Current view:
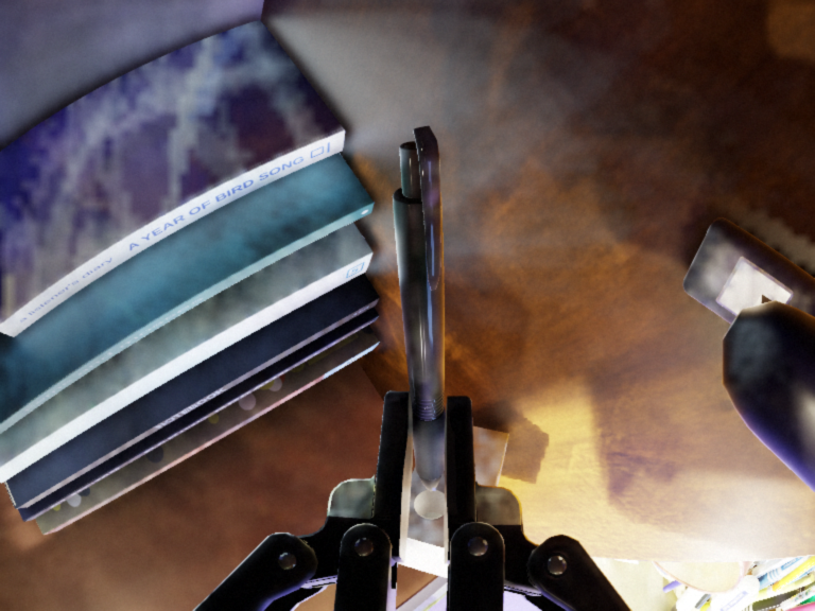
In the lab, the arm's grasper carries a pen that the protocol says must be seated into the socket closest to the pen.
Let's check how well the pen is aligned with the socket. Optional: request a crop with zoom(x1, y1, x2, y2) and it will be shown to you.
zoom(360, 400, 490, 530)
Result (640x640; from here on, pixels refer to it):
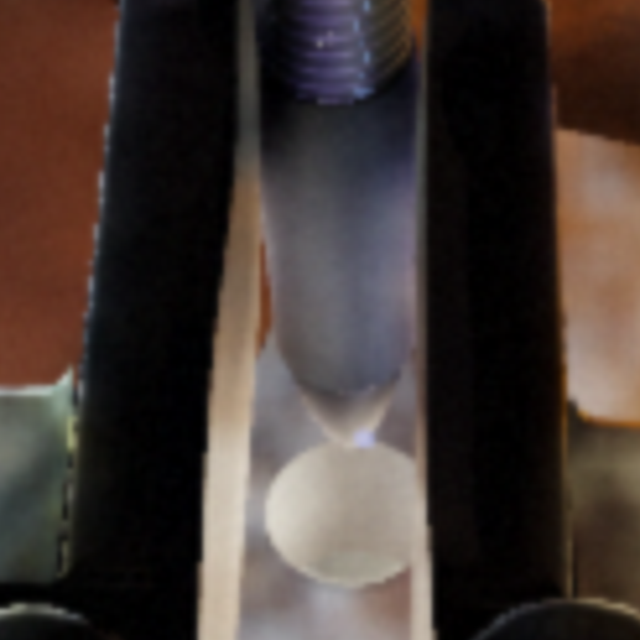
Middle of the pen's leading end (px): (349, 444)
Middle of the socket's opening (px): (351, 511)
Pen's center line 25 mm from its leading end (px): (344, 311)
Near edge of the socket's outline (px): (353, 585)
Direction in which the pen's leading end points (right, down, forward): [0.06, 0.77, 0.64]
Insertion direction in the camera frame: [0.06, 0.82, 0.58]
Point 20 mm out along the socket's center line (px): (347, 395)

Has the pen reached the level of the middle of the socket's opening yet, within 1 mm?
Yes
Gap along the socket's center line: 0.6 mm
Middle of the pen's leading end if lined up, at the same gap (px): (351, 508)
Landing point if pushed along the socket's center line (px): (349, 447)

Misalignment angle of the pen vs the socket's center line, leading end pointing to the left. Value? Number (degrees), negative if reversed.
0

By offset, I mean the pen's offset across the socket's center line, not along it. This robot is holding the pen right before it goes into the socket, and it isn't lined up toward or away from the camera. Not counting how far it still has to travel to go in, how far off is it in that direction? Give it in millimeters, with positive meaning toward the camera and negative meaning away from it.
-6.4 mm

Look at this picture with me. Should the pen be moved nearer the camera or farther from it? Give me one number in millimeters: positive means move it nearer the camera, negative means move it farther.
+6.4 mm

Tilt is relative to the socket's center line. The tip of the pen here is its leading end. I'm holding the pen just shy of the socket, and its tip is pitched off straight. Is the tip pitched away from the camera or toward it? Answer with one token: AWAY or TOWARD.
AWAY

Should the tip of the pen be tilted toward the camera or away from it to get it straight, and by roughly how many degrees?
Toward the camera, 5°
